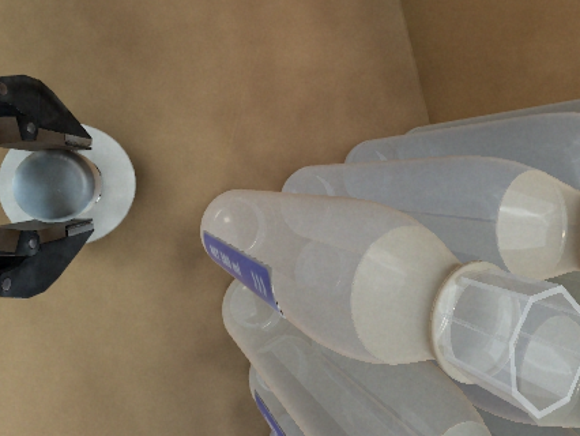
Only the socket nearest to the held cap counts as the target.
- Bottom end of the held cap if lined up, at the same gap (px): (62, 185)
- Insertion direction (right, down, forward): [-0.36, 0.00, 0.93]
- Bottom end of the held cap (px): (64, 184)
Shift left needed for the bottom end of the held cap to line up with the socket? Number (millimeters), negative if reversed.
+0.8
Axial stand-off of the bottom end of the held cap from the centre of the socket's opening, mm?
Can't tell exactly from nearly end-on: probably 19 to 42 mm. A look from the side would help.
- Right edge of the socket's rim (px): (103, 184)
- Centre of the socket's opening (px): (71, 184)
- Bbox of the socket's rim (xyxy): [37, 154, 103, 214]
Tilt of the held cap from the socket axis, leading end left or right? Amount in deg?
Right, 7°
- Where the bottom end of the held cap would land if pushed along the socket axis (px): (72, 183)
